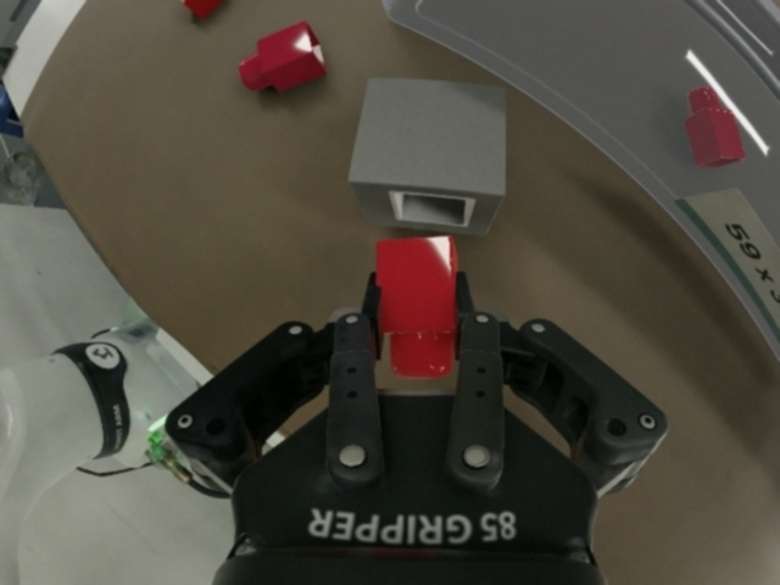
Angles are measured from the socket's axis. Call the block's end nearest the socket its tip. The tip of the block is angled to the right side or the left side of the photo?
It is angled to the left side.
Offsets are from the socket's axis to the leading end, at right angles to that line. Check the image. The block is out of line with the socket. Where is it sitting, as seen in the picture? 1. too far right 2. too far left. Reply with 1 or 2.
2
